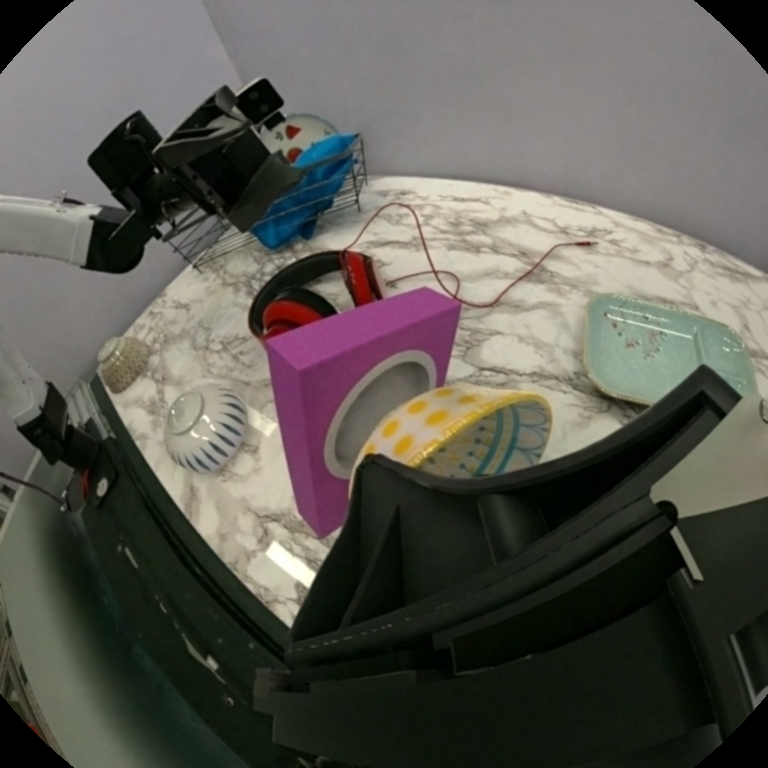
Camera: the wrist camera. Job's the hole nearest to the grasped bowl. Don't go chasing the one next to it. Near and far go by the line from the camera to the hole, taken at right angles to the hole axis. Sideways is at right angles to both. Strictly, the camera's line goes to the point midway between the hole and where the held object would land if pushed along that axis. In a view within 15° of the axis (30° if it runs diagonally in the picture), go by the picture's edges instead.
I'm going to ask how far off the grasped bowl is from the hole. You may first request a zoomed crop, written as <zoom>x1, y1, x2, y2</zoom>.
<zoom>260, 280, 490, 510</zoom>
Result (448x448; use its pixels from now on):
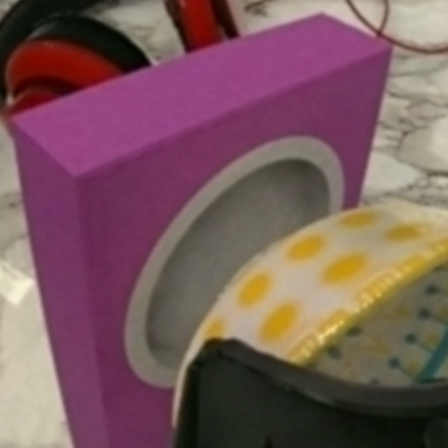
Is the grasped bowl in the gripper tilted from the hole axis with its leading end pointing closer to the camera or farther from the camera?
farther
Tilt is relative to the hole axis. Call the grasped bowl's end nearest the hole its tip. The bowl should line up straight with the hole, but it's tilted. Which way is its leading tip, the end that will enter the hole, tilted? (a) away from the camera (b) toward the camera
a
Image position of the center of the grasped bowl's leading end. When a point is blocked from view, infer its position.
(285, 304)
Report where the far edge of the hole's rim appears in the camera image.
(286, 303)
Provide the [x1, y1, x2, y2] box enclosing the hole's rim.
[144, 158, 330, 370]
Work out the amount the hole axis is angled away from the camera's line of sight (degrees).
62°
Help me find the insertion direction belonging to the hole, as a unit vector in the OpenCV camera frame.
[-0.68, -0.50, 0.54]
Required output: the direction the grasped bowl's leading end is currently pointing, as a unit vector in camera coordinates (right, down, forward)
[-0.51, -0.52, 0.69]
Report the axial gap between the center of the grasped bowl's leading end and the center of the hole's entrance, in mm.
17.4 mm
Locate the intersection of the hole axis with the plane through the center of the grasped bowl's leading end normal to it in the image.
(286, 303)
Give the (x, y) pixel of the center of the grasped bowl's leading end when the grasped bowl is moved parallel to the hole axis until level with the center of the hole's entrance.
(244, 271)
